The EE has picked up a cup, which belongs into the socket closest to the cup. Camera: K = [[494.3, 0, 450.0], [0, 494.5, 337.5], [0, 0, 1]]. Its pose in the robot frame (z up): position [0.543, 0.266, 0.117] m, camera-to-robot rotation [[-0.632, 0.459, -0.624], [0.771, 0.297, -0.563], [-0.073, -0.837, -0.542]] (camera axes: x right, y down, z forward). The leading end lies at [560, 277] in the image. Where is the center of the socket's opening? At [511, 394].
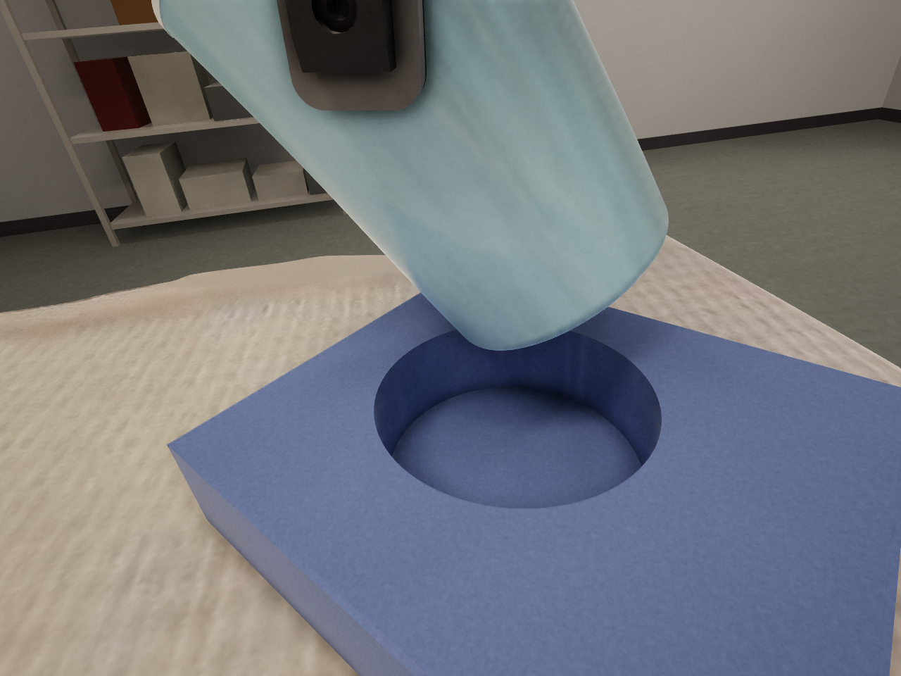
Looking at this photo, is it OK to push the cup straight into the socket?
No. Swing the cup's upper end 33 degrees to the right, pivoting on its leading end. Shift the cup 12.6 mm to the left and 30.1 mm nearer to the camera. Then guide it straight in.
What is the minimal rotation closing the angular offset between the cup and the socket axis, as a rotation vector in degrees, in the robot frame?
[-27, -18, 0]
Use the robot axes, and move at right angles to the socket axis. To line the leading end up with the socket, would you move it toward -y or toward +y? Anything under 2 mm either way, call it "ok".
+y
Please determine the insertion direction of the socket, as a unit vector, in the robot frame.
[0.00, 0.00, -1.00]
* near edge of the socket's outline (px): [501, 510]
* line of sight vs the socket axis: 50 degrees
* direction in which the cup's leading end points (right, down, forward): [0.60, 0.70, 0.39]
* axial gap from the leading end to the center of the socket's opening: 19.8 mm
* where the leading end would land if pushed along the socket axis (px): [557, 334]
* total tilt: 33 degrees
